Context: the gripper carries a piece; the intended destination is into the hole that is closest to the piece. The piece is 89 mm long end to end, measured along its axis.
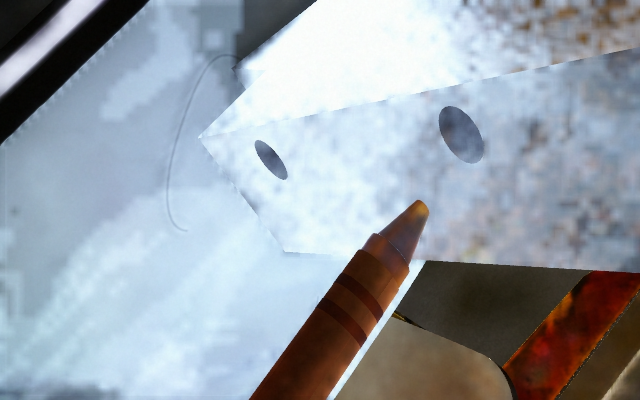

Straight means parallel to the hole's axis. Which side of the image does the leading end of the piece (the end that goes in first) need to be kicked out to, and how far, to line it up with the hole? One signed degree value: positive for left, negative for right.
4°
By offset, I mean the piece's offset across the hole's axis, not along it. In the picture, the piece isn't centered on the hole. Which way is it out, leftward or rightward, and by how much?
Rightward, 0.6 mm
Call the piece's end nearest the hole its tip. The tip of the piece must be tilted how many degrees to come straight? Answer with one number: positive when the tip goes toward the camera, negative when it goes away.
-11°
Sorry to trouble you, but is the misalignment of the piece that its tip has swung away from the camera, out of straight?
No
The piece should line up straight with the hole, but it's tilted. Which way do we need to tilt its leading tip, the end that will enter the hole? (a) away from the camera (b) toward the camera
a
